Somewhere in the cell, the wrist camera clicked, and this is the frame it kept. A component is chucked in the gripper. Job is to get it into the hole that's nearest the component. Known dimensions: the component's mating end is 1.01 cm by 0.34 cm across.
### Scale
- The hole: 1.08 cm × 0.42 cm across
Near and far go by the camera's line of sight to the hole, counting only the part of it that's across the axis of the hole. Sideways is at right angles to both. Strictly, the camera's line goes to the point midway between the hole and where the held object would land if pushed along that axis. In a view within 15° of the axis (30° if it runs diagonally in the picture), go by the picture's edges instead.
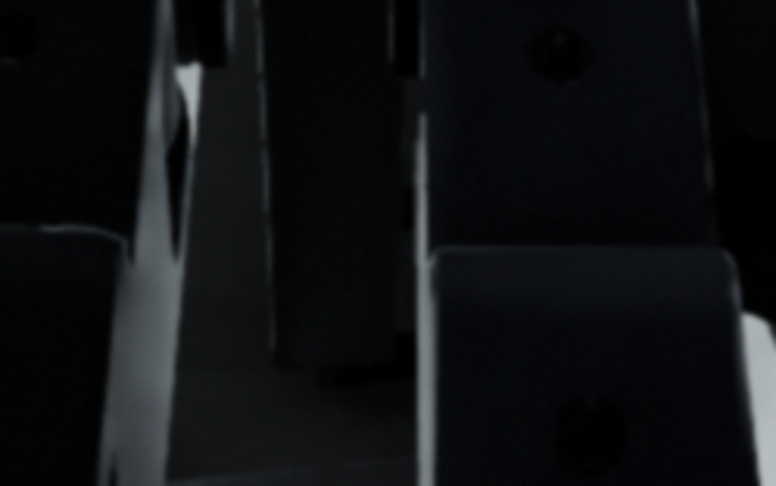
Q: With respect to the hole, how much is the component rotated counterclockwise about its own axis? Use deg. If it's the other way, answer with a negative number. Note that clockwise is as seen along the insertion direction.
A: +8

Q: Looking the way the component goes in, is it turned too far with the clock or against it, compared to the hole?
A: Against it

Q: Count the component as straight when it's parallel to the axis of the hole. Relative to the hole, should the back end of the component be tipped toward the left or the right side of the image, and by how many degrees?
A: Toward the left side, 14 degrees
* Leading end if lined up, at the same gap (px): (377, 347)
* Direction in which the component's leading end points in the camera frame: [0.00, 0.75, 0.67]
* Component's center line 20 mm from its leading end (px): (333, 218)
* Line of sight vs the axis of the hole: 35 degrees
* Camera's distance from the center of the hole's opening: 24.6 cm
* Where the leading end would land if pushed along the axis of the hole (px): (339, 371)
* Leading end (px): (334, 361)
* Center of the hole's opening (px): (382, 358)
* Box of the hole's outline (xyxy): [317, 328, 447, 388]

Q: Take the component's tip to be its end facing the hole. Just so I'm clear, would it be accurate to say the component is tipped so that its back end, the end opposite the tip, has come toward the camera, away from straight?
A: Yes
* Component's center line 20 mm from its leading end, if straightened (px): (265, 223)
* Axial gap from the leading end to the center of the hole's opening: 1.6 mm

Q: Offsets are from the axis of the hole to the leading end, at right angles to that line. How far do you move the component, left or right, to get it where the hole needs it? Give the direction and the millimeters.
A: 3.6 mm right

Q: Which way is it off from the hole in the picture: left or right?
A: Left
